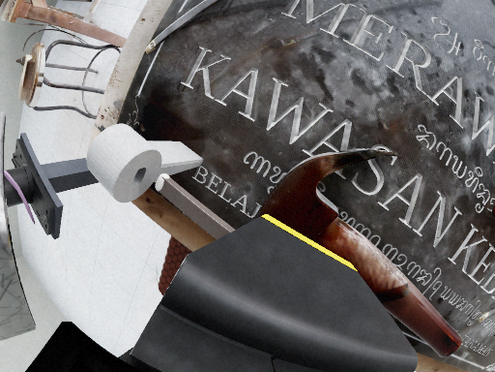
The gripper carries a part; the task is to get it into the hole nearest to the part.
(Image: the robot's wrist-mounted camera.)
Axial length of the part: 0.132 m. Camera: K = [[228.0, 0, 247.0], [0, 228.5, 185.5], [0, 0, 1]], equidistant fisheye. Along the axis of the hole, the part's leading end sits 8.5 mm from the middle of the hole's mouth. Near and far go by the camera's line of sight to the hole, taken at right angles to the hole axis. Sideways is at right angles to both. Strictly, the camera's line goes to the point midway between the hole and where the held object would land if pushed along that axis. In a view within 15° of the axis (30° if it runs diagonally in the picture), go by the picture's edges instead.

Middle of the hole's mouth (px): (139, 177)
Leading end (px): (159, 180)
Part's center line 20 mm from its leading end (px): (188, 205)
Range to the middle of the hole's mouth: 11.6 cm
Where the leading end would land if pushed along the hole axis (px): (148, 170)
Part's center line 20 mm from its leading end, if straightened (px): (189, 205)
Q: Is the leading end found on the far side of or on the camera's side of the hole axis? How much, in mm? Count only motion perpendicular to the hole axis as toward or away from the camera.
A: 2 mm to the far side
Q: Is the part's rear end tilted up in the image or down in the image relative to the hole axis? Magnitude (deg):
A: 0 deg
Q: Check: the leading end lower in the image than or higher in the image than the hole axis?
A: Higher
